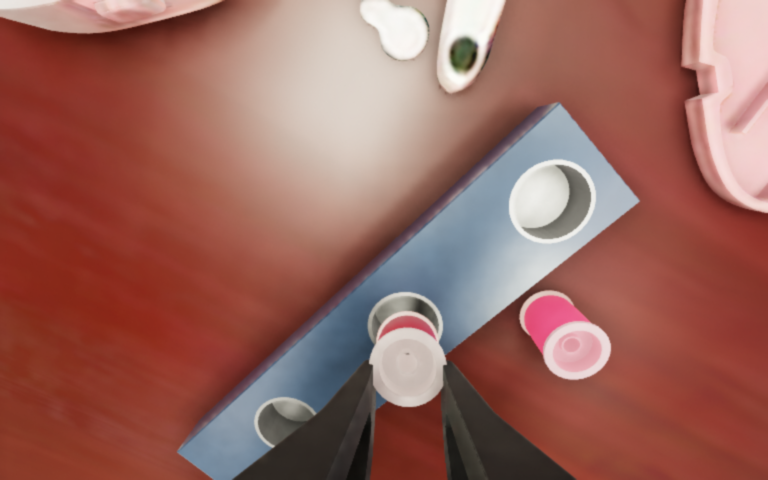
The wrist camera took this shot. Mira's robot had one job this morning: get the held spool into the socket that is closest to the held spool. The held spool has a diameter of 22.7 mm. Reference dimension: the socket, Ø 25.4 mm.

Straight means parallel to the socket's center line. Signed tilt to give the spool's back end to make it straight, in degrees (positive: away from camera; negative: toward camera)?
+16.5°
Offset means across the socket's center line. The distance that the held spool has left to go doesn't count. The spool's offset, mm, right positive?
0.7 mm
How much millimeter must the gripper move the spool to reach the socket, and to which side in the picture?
0.7 mm to the left
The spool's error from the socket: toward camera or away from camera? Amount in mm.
Away from camera, 3.0 mm.
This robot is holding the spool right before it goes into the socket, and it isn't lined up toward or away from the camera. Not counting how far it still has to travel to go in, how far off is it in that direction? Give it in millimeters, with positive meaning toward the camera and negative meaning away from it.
-3.0 mm
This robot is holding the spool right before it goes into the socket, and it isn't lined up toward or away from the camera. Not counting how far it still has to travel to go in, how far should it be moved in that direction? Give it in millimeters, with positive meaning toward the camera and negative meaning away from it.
+3.0 mm
